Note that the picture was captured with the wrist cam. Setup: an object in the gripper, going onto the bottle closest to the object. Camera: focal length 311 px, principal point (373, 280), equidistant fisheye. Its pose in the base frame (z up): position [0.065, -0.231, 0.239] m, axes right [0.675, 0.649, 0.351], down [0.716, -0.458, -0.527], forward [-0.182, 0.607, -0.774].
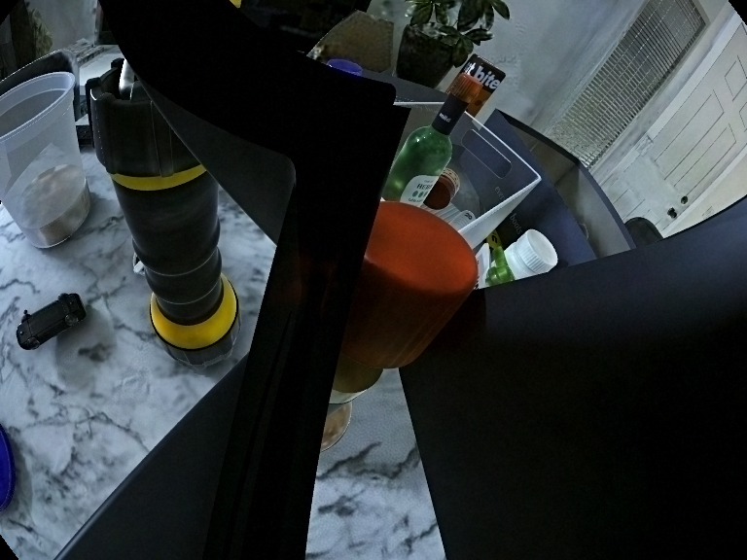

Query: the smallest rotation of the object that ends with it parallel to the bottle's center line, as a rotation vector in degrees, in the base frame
[7, 8, 0]
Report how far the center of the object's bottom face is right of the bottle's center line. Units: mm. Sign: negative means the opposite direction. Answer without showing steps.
0.5
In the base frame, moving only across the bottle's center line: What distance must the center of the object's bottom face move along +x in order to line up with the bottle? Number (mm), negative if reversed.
0.6
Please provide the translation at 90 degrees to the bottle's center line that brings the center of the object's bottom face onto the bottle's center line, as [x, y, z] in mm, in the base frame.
[0.6, -1.4, 0.0]
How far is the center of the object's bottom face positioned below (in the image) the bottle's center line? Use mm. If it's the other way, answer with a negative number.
-1.5
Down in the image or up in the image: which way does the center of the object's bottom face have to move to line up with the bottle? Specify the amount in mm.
1.5 mm down
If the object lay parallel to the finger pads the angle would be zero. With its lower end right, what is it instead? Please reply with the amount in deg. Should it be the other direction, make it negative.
-1
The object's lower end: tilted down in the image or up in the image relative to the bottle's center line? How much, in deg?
10 degrees down
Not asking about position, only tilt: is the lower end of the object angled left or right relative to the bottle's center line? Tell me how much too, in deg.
1 degree right
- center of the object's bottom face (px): (375, 318)
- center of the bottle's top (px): (347, 354)
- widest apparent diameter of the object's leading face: 113 px
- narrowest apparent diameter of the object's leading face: 85 px
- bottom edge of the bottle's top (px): (346, 393)
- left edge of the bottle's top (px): (308, 348)
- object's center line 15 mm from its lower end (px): (404, 269)
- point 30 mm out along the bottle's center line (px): (395, 298)
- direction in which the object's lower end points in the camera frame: [-0.33, 0.67, 0.67]
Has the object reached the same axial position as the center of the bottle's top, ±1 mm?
no
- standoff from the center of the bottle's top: 18.7 mm
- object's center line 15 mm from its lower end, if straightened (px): (407, 281)
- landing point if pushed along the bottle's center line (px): (349, 349)
